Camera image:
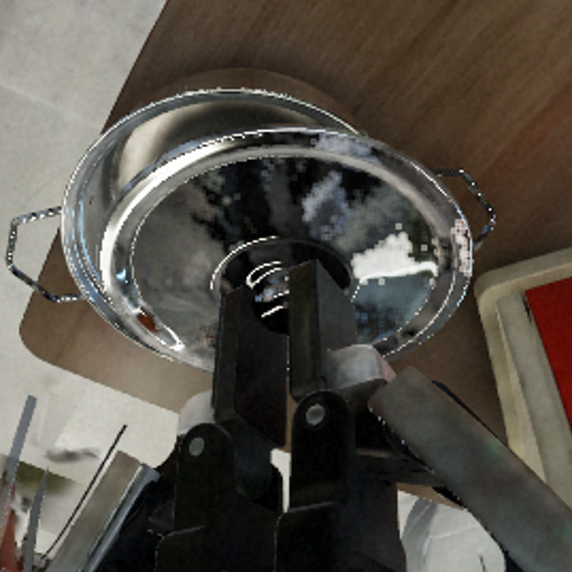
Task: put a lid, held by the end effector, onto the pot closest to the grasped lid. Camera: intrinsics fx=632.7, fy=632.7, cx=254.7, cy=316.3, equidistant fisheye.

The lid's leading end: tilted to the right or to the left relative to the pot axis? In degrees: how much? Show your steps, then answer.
Leading end at (284, 277)
10 mm back along its center line: (284, 307)
If it were straight, that would be at (284, 303)
The difference has a component of 0.8 px to the right
At about 3.99 px/mm, that's 0.8 / 3.99 = 0.2 mm
Its rear end leans asin(0.2 / 10) = 1° that way, so its leading end points to the left
=> Left, 1 degree
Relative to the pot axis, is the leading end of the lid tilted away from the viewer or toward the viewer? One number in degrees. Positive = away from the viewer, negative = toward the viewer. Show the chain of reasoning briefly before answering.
Leading end at (284, 277)
10 mm back along its center line: (284, 307)
If it were straight, that would be at (284, 303)
The difference has a component of 3.9 px away from the viewer
At about 2.91 px/mm, that's 3.9 / 2.91 = 1.3 mm
Its rear end leans asin(1.3 / 10) = 7° that way, so its leading end points toward the viewer
=> -7
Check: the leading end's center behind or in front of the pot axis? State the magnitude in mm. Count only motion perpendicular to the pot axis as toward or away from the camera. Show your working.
Leading end at (284, 277), pot at (235, 254)
Gap along the axis ≈ 9.9 mm
Pushed straight on, it lands at (285, 253)
Its miss has a component of 4.3 px toward the viewer
Scale that way ≈ 2.85 px/mm
Offset = 4.3 / 2.85 = 1.5 mm
=> In front, 1.5 mm
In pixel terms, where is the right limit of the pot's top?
(413, 266)
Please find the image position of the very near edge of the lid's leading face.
(301, 120)
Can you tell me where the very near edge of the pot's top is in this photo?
(240, 86)
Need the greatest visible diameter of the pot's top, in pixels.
355 px
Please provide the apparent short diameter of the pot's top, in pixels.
282 px
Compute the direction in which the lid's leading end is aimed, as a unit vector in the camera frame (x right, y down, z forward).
[0.03, -0.79, 0.61]
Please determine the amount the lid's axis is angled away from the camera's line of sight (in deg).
49 degrees
